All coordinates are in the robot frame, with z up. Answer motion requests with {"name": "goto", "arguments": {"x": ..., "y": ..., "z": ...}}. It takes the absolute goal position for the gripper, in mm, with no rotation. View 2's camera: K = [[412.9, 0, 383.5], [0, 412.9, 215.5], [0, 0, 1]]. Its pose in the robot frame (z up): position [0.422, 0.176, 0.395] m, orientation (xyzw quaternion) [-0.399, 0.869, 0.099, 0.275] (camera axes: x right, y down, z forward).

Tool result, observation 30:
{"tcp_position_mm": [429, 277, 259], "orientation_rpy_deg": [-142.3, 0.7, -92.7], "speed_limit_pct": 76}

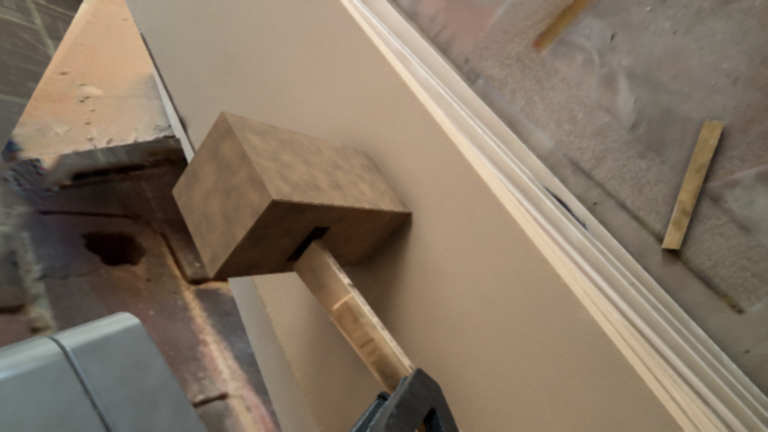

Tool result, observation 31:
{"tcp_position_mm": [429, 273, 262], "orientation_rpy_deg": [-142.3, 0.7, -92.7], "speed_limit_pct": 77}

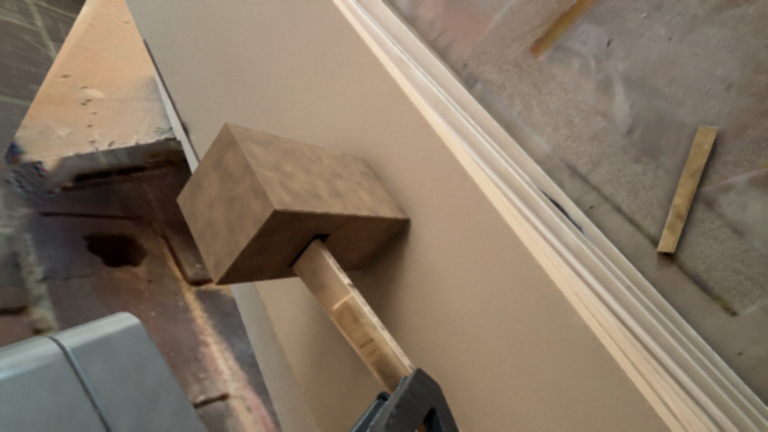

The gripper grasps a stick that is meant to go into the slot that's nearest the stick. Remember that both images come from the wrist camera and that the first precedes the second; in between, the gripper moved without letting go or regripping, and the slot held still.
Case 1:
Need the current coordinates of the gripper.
[429, 273, 262]
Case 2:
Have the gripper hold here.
{"name": "goto", "arguments": {"x": 429, "y": 273, "z": 262}}
